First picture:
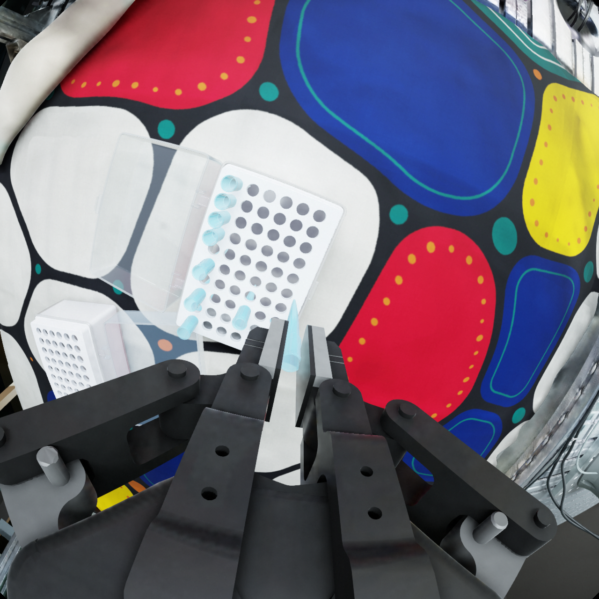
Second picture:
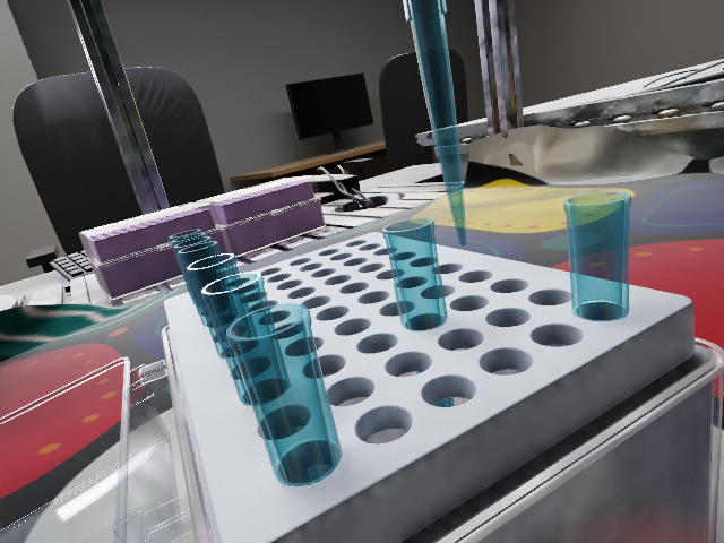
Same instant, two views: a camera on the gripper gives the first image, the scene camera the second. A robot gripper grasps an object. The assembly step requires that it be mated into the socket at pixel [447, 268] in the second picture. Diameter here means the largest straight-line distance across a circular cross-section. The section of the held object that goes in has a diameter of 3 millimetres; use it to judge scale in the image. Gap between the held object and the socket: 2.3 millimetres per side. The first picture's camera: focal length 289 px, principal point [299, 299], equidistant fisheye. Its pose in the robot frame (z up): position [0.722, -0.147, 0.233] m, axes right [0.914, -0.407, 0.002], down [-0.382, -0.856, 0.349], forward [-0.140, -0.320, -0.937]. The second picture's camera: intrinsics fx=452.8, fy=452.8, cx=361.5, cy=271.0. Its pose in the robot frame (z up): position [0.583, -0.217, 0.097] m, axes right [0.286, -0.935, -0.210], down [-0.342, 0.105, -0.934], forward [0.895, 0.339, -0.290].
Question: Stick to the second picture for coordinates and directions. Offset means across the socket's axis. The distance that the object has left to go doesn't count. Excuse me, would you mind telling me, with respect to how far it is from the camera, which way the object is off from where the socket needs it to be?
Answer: Too far from the camera

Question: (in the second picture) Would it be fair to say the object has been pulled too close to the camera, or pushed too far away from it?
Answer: pushed

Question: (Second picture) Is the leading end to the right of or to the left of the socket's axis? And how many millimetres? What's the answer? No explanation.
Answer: 5 mm right

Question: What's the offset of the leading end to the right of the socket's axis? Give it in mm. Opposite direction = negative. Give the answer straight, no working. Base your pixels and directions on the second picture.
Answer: 5
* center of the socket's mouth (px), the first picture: [286, 294]
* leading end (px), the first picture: [294, 300]
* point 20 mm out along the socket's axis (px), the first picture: [285, 306]
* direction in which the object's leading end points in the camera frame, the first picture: [0.01, -0.35, 0.94]
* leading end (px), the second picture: [463, 246]
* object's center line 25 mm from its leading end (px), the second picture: [447, 144]
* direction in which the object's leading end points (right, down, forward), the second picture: [0.22, 0.93, 0.29]
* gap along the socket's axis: 4 mm
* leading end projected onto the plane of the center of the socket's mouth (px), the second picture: [465, 261]
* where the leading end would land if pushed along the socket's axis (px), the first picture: [294, 298]
